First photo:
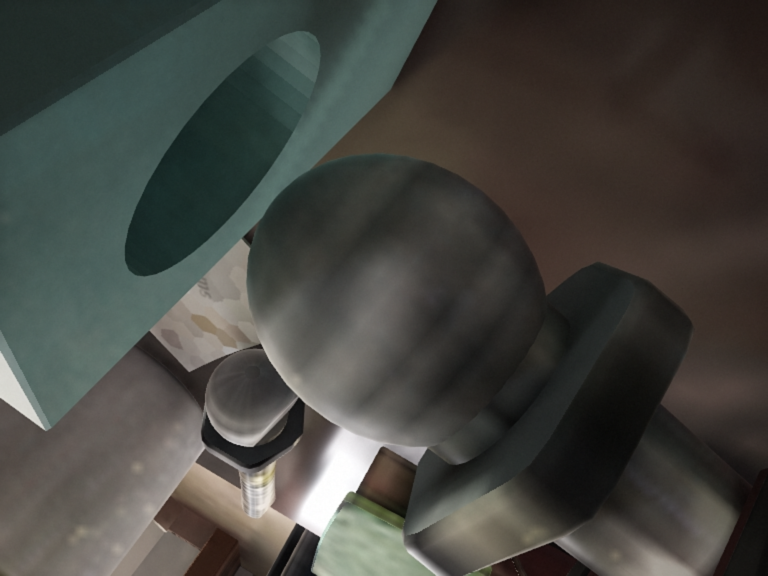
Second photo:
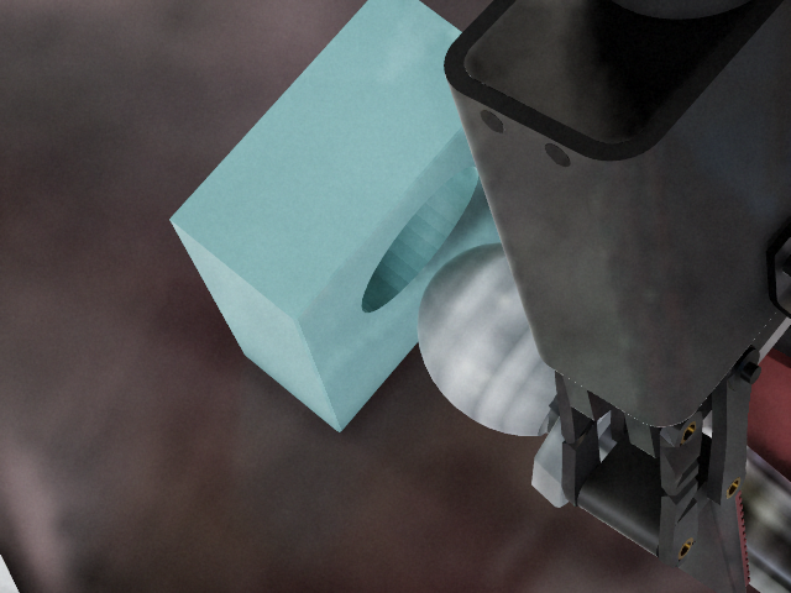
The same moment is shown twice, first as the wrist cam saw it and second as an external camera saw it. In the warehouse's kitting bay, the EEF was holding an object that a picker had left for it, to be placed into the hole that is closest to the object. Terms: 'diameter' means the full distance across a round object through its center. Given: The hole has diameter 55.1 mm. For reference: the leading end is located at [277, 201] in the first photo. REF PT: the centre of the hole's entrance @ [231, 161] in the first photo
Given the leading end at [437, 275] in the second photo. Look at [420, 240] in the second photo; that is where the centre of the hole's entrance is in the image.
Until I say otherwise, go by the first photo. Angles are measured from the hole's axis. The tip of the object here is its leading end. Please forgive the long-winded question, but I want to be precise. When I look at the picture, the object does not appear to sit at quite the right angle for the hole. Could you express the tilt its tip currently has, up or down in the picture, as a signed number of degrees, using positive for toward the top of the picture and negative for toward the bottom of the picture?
+2°
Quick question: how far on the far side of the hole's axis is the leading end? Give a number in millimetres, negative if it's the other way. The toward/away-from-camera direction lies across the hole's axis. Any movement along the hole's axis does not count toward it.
5.4
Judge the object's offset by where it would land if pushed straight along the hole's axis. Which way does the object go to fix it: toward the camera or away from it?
Toward the camera, 5.4 mm.
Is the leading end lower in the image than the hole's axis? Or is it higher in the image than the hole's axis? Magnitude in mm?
0.7 mm lower
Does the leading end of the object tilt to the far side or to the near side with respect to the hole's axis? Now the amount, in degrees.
1° to the far side
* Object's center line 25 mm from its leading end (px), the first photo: [374, 280]
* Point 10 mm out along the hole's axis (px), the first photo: [273, 193]
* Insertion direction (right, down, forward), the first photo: [-0.79, -0.61, -0.04]
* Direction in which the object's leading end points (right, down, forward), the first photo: [-0.77, -0.64, -0.03]
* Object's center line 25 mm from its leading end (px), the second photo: [501, 326]
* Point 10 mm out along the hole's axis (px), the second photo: [446, 260]
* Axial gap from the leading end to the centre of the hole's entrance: 10.5 mm
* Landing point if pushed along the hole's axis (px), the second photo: [410, 255]
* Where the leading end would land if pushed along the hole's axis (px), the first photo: [235, 169]
